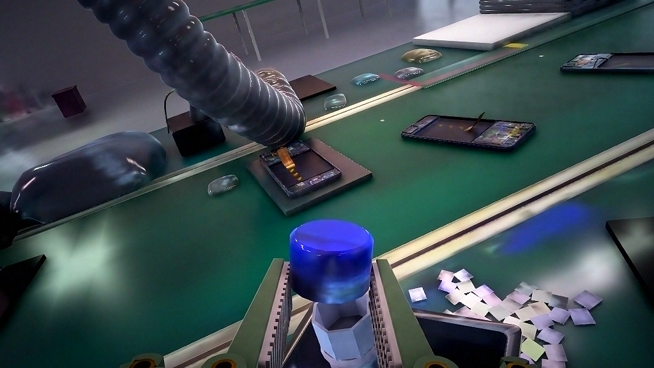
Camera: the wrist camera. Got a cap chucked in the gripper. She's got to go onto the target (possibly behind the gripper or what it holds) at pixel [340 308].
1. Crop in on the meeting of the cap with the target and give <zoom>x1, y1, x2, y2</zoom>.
<zoom>210, 168, 410, 368</zoom>
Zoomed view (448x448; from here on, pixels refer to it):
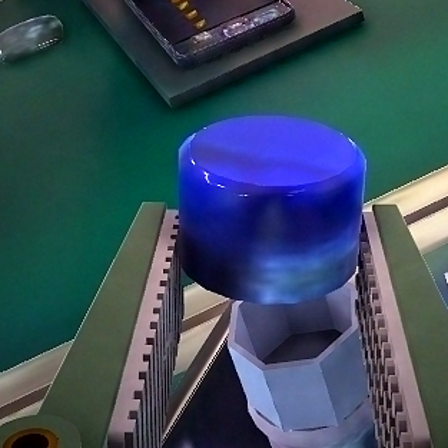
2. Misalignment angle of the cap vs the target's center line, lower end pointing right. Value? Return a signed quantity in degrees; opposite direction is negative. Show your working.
Lower end at [268, 252]
20 mm back along its center line: [271, 155]
If it were straight, that would be at [240, 168]
The difference has a component of 33.5 px right
At about 5.52 px/mm, that's 33.5 / 5.52 = 6.1 mm
Its top leans asin(6.1 / 20) = 18° that way, so its lower end points left
Answer: -18
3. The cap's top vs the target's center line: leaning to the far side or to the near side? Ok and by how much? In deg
Far side, 7 deg
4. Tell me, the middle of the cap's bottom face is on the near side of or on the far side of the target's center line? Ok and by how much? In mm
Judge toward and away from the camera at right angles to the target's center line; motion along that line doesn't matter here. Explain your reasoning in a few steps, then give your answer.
Lower end at [268, 252], target at [293, 315]
Gap along the axis ≈ 21.1 mm
Pushed straight on, it lands at [293, 331]
Its miss has a component of 15.7 px to the near side
Scale that way ≈ 3.57 px/mm
Offset = 15.7 / 3.57 = 4.4 mm
Answer: Near side, 4.4 mm
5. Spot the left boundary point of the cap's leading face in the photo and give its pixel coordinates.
[177, 257]
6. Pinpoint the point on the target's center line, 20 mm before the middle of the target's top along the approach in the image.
[269, 240]
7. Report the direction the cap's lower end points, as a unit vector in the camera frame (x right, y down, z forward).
[-0.03, 0.95, 0.31]
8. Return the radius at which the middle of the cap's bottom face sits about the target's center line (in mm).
4.5 mm
